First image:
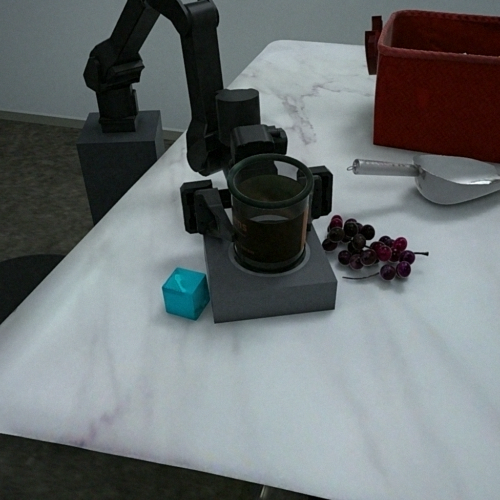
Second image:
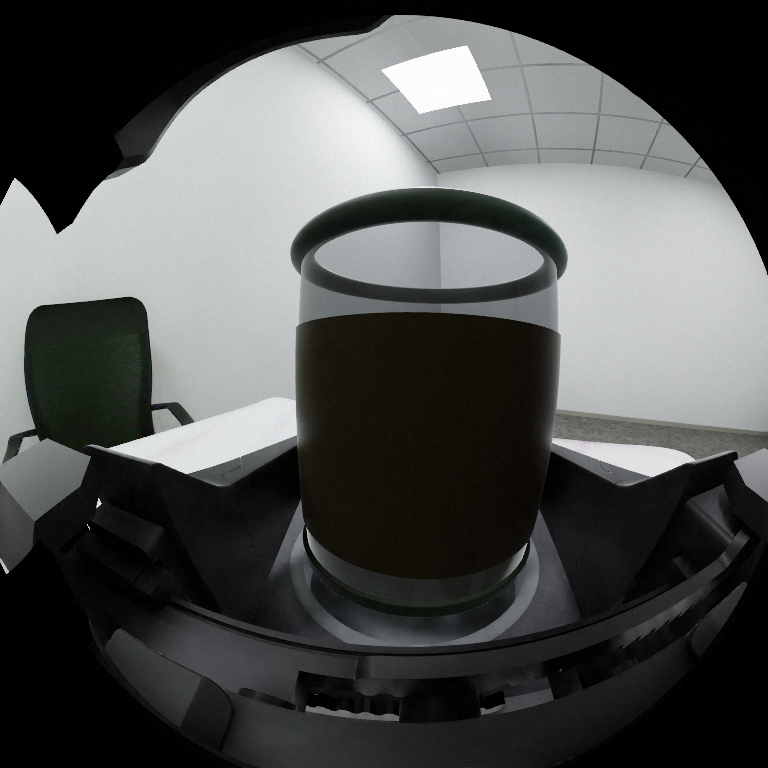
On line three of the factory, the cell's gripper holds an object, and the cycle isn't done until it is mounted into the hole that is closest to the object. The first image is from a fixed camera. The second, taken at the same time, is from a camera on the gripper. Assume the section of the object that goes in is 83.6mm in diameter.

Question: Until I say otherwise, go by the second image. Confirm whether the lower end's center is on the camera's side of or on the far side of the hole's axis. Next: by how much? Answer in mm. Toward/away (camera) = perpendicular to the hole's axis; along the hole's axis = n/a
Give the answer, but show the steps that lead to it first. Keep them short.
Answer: The second image: lower end at (416,536), hole at (416,548)
The first image: lower end at (269,246), hole at (269,250)
Let g be the gap along the axis, d the offset away from the second image's camera, and s the offset to the right in the second image
s ≈ -0.1 mm
In the second image it looks 4.9 mm out along the axis: 0.72 g + 0.69 d = 4.9
In the first image it looks 4.8 mm out along the axis: 0.8 g - 0.59 d - 0.08 s = 4.8
Solving: g = 6.3 mm, d = 0.5 mm
Answer: Far side, 0.5 mm

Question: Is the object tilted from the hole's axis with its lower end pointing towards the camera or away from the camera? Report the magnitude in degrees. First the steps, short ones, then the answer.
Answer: Lower end at (416,536)
50 mm back along its center line: (425,406)
If it were straight, that would be at (423,411)
The difference has a component of 5.7 px away from the camera
At about 0.87 px/mm, that's 5.7 / 0.87 = 6.6 mm
Its rear end leans asin(6.6 / 50) = 8° that way, so its lower end points towards the camera
Answer: Towards, 8°

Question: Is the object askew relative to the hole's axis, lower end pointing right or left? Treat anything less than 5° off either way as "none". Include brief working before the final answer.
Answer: Lower end at (416,536)
50 mm back along its center line: (425,406)
If it were straight, that would be at (423,411)
The difference has a component of 2.6 px right
At about 3.12 px/mm, that's 2.6 / 3.12 = 0.8 mm
Its rear end leans asin(0.8 / 50) = 1° that way, so its lower end points left
Answer: none

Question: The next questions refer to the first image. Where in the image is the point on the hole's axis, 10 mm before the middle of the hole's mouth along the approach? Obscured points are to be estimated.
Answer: (269,244)

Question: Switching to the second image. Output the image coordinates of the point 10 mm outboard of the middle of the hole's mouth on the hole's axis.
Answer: (417,530)

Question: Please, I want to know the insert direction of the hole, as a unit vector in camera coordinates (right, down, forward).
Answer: [0.01, 0.98, 0.20]

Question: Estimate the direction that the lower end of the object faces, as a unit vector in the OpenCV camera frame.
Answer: [-0.03, 1.00, 0.07]

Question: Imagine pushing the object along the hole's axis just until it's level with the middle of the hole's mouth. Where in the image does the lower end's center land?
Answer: (416,548)

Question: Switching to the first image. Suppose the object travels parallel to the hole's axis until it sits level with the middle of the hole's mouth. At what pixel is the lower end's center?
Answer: (269,251)

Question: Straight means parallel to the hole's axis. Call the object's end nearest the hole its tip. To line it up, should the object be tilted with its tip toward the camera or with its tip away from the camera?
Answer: Tilt it 8° with its tip toward the camera.

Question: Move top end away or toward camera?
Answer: away

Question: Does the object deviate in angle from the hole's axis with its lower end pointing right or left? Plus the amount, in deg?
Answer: 0°
